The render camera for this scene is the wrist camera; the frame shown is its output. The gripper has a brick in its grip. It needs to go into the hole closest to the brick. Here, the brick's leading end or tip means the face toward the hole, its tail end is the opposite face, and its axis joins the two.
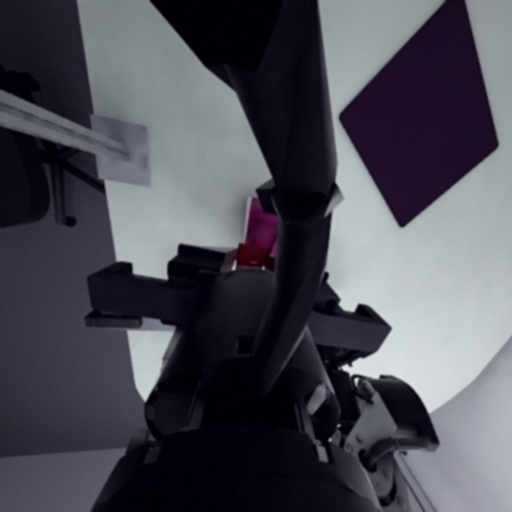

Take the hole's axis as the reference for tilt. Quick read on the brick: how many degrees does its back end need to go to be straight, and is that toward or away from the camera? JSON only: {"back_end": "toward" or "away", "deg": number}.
{"back_end": "toward", "deg": 15}
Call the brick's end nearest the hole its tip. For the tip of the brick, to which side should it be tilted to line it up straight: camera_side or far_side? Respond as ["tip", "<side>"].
["tip", "far_side"]
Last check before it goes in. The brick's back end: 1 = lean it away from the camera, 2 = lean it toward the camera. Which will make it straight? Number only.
2
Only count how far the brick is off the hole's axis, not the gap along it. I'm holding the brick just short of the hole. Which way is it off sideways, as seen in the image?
Left.
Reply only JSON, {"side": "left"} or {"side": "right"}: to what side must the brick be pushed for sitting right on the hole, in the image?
{"side": "right"}
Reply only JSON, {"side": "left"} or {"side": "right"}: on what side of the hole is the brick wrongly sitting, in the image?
{"side": "left"}
